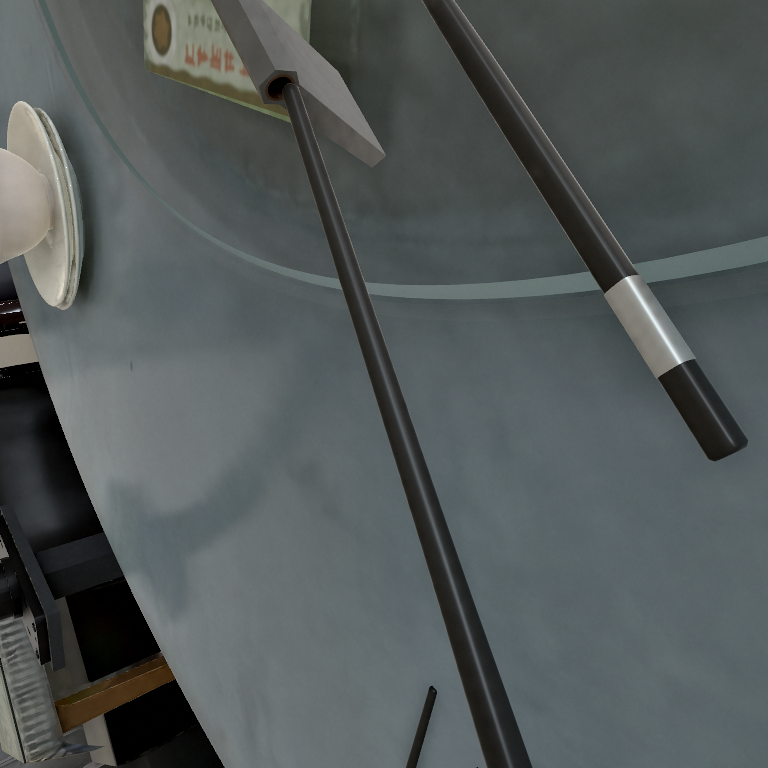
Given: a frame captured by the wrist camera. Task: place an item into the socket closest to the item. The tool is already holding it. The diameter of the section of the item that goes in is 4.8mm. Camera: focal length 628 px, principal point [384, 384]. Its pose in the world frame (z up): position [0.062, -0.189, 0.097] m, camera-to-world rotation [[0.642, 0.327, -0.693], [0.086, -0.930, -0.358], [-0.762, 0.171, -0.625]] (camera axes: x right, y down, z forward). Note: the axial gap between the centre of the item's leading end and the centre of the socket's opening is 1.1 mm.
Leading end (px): [289, 87]
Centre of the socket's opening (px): [280, 87]
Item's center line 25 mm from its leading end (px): [315, 168]
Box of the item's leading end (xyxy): [280, 80, 297, 94]
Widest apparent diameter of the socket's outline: 26 px
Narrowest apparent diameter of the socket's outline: 20 px
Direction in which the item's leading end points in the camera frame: [-0.29, -0.91, 0.30]
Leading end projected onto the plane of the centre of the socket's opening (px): [287, 84]
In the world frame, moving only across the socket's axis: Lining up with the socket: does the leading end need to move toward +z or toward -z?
+z
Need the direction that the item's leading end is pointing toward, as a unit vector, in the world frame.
[-0.69, 0.71, -0.12]
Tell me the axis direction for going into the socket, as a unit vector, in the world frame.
[-0.75, 0.66, 0.00]
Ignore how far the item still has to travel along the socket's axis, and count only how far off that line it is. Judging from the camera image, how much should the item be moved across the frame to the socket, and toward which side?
2.0 mm toward the left
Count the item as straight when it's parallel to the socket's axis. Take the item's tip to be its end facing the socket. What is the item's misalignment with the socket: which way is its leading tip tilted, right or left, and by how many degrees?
Right, 8 degrees
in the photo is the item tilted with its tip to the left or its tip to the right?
right
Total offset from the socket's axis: 2.1 mm
